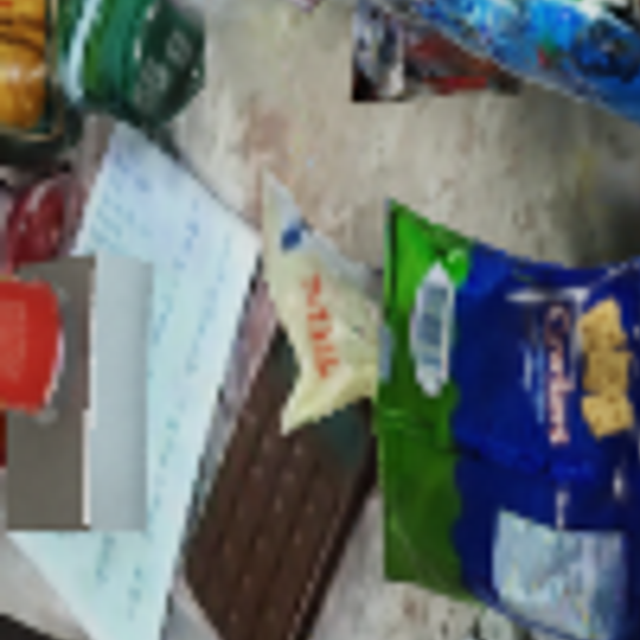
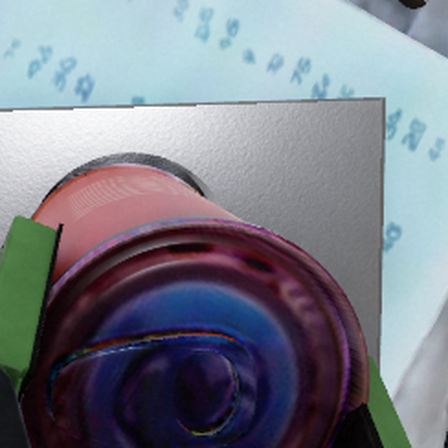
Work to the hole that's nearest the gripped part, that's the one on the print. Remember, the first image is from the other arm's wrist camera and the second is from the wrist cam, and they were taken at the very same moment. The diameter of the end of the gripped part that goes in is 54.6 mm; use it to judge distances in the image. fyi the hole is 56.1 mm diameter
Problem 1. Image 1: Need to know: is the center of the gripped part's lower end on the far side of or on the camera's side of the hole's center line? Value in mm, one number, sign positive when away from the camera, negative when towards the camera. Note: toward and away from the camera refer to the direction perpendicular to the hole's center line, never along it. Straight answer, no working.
1.9
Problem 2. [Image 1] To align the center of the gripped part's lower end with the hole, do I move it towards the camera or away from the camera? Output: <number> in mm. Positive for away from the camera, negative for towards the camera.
-1.9
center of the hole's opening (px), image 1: [49, 354]
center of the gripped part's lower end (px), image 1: [37, 347]
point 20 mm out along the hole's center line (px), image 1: [14, 349]
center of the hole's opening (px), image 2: [130, 256]
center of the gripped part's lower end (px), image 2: [123, 267]
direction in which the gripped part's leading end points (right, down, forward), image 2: [-0.12, -0.17, 0.98]
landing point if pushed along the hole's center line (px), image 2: [120, 263]
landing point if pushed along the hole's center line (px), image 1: [47, 348]
